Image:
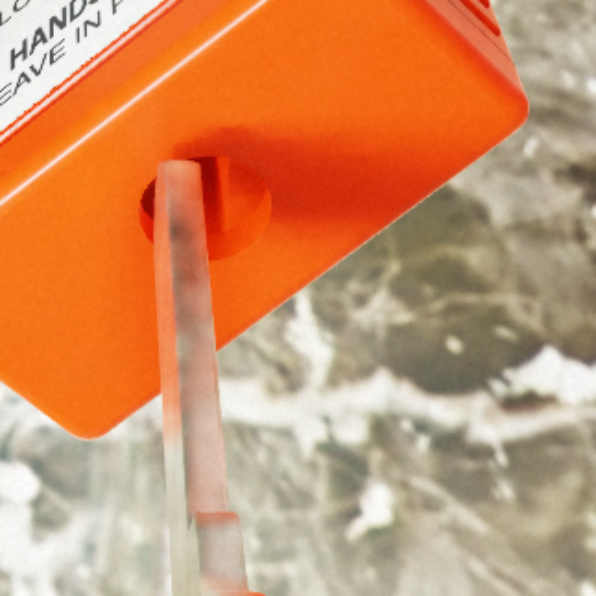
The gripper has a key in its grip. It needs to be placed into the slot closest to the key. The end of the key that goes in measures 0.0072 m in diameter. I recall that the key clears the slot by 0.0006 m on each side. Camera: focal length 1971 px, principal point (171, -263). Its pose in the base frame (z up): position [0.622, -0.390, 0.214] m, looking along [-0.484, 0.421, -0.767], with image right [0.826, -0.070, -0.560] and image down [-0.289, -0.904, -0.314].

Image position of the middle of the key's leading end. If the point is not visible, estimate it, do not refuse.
(174, 174)
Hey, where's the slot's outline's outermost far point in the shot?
(211, 261)
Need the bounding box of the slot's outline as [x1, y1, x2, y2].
[139, 156, 271, 261]
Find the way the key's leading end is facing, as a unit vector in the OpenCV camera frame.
[-0.05, -0.50, 0.87]
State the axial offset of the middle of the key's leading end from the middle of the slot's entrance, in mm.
1 mm
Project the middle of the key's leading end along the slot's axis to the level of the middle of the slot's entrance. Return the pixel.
(173, 164)
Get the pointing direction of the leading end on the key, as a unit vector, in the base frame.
[-0.32, 0.82, -0.48]
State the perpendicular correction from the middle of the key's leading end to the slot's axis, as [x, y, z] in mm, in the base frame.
[-0.1, -2.3, -3.4]
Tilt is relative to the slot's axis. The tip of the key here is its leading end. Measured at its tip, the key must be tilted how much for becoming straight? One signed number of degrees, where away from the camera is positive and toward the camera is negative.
+4°
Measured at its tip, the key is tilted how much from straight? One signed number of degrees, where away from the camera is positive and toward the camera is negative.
-4°
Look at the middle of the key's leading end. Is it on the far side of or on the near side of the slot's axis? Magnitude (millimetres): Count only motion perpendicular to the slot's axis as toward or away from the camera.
near side, 4 mm
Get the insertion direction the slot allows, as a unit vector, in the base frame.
[-0.37, 0.78, -0.51]
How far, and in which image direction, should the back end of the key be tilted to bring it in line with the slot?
2° to the right
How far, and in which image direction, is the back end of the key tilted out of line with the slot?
2° to the left
